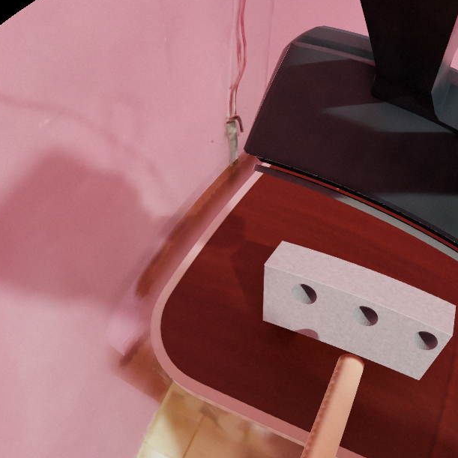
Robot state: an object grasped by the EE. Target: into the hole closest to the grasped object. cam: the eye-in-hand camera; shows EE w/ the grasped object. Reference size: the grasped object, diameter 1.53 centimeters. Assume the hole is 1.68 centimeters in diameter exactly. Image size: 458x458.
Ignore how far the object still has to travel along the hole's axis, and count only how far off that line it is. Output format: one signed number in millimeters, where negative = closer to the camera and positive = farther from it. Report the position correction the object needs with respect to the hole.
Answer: -4.9

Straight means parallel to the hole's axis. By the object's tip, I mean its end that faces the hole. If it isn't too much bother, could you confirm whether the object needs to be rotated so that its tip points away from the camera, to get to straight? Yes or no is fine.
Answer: No

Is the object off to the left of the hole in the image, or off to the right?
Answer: It's off to the right.
